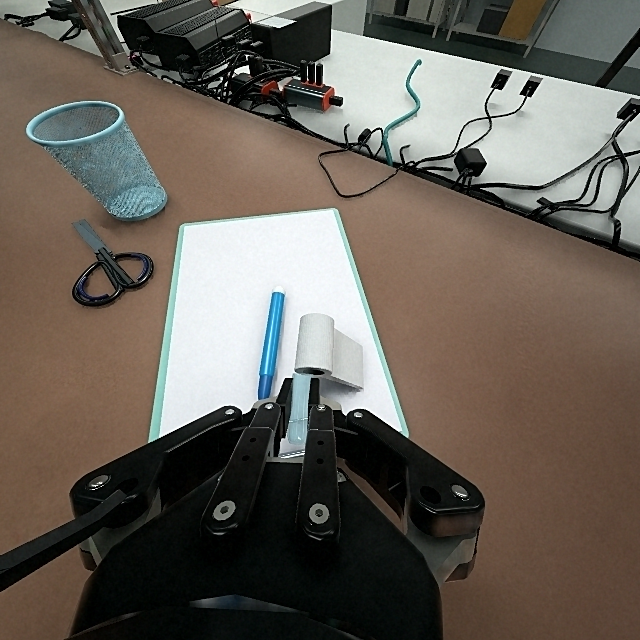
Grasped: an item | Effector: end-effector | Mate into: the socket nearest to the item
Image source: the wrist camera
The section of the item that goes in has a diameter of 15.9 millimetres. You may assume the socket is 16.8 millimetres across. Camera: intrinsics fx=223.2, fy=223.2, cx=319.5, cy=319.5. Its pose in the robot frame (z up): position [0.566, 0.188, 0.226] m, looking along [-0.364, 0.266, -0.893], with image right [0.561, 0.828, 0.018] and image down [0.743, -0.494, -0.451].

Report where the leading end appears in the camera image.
(303, 374)

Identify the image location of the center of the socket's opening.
(313, 372)

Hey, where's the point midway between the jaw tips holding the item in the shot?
(301, 390)

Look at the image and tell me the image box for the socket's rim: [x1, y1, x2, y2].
[302, 369, 324, 375]

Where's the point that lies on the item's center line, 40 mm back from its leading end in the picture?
(299, 434)

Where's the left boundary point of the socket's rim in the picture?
(301, 371)

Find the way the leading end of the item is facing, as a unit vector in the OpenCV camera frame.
[0.05, -0.95, 0.32]

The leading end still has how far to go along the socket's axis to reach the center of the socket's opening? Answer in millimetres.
2.0 mm

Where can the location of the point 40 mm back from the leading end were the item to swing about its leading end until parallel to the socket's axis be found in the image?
(297, 435)

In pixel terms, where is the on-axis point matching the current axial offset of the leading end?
(313, 375)

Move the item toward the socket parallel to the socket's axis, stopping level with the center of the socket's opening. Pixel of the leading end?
(303, 371)

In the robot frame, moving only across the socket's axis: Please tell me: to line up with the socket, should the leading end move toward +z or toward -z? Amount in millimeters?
Unclear from this view: probably between 4.0 mm -z and 9.0 mm +z. I'd look again from closer, or from another side.

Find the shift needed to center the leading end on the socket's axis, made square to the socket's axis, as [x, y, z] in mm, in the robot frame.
[4.5, 5.7, -0.5]

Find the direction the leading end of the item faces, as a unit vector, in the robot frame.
[-0.79, 0.59, 0.14]

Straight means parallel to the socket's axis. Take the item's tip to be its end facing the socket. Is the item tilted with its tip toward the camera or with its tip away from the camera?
It's tilted 8° with its tip toward the camera.

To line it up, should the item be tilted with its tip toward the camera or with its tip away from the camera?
Tilt it 8° with its tip away from the camera.

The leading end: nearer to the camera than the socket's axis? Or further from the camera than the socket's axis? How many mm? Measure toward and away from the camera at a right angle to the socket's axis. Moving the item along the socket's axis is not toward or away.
Unclear from this view: probably between 11.0 mm nearer and 2.0 mm further. I'd look again from closer, or from another side.
